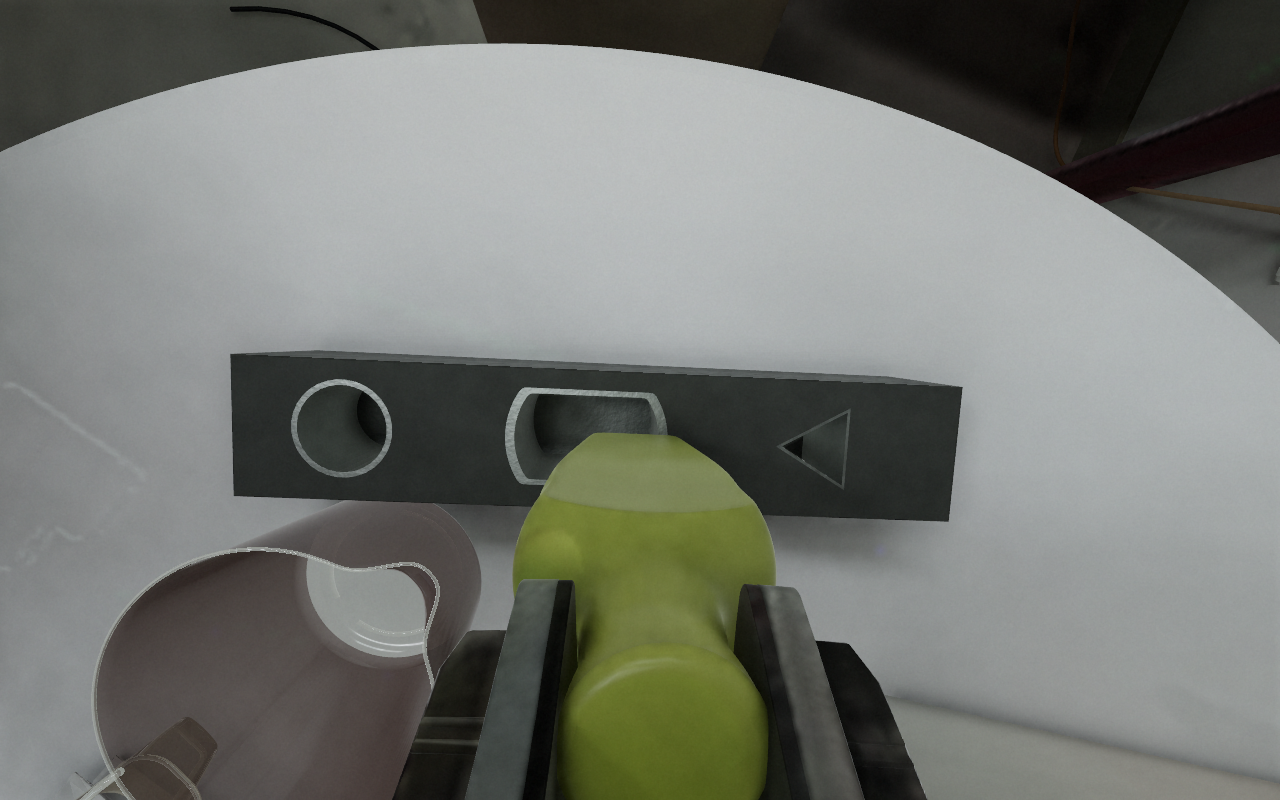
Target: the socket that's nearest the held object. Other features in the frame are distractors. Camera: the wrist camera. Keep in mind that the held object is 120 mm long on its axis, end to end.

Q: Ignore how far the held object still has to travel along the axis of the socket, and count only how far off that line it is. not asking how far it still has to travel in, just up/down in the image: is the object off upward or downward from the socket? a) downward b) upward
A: a

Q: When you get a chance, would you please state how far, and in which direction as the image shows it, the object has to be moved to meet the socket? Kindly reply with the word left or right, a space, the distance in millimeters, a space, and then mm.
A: left 13.9 mm

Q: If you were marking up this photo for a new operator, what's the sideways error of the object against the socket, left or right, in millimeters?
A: Right, 13.9 mm

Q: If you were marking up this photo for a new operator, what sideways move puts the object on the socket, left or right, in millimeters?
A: Left, 13.9 mm
